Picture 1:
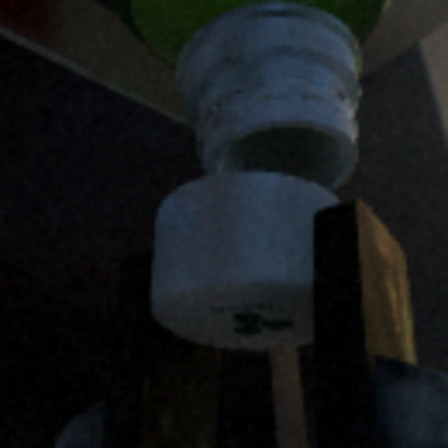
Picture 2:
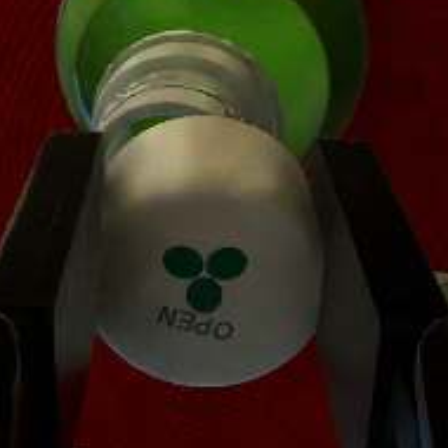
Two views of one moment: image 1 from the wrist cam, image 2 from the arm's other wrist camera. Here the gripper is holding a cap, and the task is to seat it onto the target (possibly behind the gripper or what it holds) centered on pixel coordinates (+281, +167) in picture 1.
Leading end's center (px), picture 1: [252, 217]
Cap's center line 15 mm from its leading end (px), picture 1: [251, 305]
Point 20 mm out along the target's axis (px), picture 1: [295, 277]
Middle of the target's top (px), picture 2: [170, 180]
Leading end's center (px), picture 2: [203, 212]
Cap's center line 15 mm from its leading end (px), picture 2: [204, 277]
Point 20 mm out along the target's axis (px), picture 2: [146, 257]
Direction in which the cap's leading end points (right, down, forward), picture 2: [0.04, -0.30, 0.95]
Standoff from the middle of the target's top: 0.0075 m
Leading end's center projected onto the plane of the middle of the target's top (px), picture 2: [209, 185]
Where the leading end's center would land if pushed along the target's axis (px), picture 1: [248, 178]
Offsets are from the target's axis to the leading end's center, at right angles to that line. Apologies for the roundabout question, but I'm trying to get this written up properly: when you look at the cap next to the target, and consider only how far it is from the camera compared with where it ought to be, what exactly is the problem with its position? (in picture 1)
It's too far from the camera
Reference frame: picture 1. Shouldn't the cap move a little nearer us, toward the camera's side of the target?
Yes
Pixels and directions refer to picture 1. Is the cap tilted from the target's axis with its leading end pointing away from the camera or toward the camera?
Toward
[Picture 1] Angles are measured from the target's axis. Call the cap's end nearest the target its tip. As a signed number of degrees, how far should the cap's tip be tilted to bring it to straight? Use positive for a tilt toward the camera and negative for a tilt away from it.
-3°
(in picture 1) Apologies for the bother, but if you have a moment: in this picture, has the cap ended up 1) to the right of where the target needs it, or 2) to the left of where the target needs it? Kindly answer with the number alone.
2
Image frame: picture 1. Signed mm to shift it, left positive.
-5.4 mm
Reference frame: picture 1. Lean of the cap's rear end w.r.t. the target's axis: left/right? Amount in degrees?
Left, 6°
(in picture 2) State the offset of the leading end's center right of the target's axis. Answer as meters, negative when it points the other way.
0.0058
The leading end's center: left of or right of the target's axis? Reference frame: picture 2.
Right
